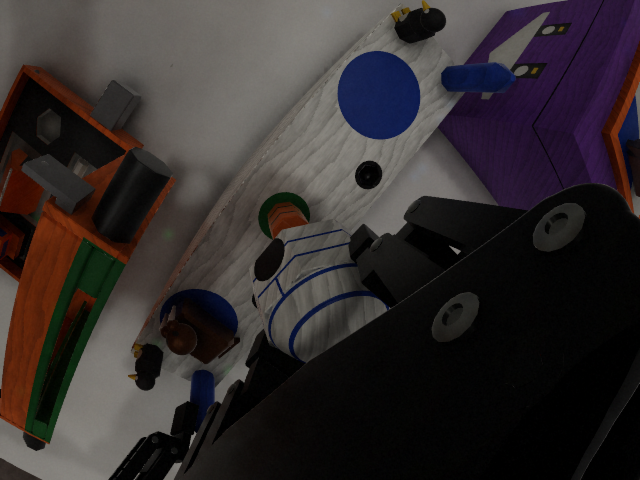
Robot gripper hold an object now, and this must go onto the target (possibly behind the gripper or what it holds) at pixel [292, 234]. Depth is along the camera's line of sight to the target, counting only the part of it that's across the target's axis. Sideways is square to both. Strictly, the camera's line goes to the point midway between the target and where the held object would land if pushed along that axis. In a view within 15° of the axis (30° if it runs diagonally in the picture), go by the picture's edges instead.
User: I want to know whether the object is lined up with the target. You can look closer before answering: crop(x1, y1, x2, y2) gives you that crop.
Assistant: crop(240, 180, 410, 350)
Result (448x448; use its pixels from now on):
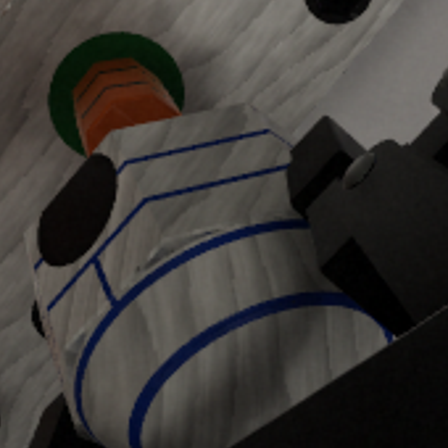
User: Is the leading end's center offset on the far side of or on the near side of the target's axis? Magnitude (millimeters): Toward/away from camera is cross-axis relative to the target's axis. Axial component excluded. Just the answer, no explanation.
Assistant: 3 mm to the far side
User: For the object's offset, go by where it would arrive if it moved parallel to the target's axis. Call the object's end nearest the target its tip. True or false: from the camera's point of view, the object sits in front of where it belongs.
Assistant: False
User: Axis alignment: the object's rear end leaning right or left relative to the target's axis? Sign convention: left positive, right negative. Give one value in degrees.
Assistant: -2
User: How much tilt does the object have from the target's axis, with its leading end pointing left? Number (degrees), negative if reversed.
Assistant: 2
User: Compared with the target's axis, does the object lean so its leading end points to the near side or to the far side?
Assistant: near side
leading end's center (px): (184, 244)
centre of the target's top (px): (138, 143)
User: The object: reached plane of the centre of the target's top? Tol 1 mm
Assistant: no
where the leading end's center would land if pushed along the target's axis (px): (144, 158)
